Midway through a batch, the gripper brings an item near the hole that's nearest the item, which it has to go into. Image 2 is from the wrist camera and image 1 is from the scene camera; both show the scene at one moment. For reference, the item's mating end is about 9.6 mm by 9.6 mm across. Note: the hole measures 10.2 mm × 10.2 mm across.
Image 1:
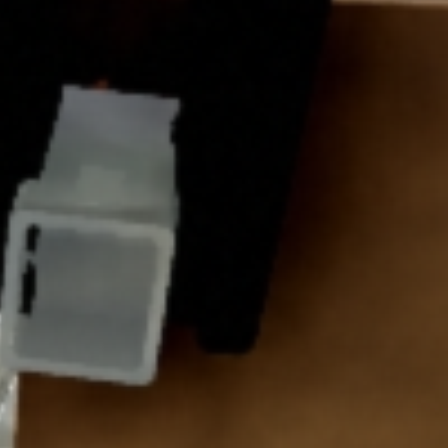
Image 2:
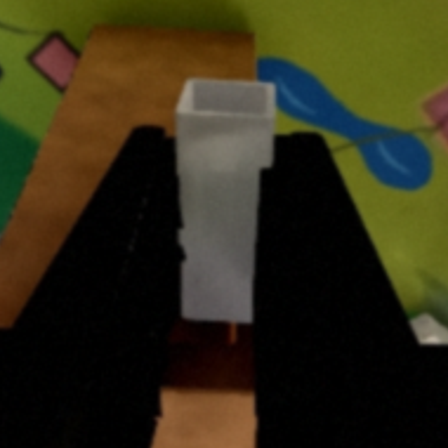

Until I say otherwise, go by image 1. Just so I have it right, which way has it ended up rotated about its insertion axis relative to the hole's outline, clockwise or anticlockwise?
Clockwise

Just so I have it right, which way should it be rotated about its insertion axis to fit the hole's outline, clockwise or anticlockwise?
Anticlockwise

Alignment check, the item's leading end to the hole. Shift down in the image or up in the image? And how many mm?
down, 0.5 mm

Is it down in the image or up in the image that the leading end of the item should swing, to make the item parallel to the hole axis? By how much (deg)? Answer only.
down, 12 deg

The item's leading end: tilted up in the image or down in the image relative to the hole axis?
up
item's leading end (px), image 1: x=111, y=157
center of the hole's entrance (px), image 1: x=159, y=161
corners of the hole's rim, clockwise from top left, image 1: x=93, y=78, x=241, y=87, x=223, y=241, x=81, y=231
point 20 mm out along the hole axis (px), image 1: x=144, y=197
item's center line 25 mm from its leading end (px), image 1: x=84, y=293
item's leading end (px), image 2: x=221, y=295
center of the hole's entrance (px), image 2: x=194, y=307
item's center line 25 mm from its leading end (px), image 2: x=228, y=106
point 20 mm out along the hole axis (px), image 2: x=197, y=189
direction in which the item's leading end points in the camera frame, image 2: [-0.04, 0.90, 0.44]
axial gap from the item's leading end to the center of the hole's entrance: 3.0 mm
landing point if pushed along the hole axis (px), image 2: x=220, y=310
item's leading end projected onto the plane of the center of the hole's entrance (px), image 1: x=114, y=153

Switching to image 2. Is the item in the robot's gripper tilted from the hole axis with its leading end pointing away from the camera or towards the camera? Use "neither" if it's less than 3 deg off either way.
towards

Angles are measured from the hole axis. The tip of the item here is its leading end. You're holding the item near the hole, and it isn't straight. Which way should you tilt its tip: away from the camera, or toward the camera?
away
